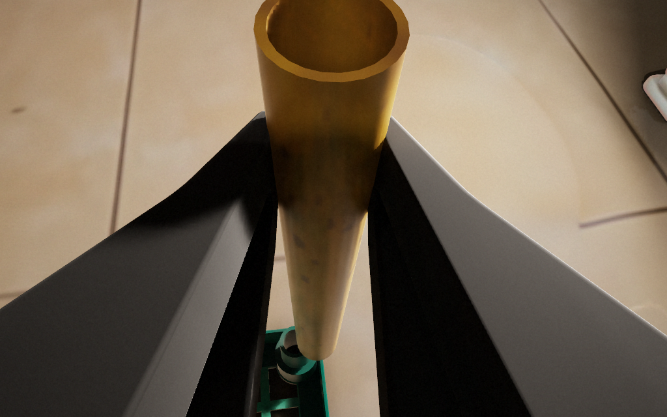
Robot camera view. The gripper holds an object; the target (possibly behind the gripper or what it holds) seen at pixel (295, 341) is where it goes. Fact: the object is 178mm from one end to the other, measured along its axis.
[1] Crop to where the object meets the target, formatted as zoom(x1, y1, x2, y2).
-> zoom(240, 277, 380, 417)
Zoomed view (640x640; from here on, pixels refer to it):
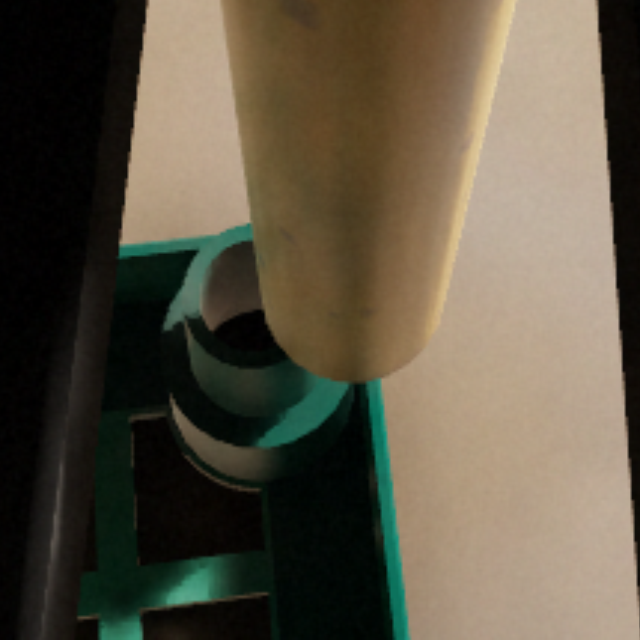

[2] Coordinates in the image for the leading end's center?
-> (353, 287)

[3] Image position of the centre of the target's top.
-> (254, 294)

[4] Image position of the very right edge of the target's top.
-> (326, 295)

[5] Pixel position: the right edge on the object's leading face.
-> (445, 288)

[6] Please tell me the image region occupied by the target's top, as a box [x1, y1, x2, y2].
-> [181, 223, 325, 368]

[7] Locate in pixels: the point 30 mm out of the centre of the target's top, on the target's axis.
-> (246, 209)

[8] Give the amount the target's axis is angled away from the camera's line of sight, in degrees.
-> 15

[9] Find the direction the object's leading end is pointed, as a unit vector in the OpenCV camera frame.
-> [-0.04, 0.49, 0.87]

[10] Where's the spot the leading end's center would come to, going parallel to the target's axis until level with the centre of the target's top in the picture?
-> (352, 298)

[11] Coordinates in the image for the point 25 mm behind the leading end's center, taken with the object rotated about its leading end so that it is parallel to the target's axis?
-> (358, 216)

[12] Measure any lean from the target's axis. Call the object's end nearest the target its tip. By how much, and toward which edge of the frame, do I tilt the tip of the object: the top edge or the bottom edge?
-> 3° toward the bottom edge

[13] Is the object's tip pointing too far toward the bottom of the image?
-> No

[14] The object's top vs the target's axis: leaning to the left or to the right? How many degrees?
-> 0 degrees
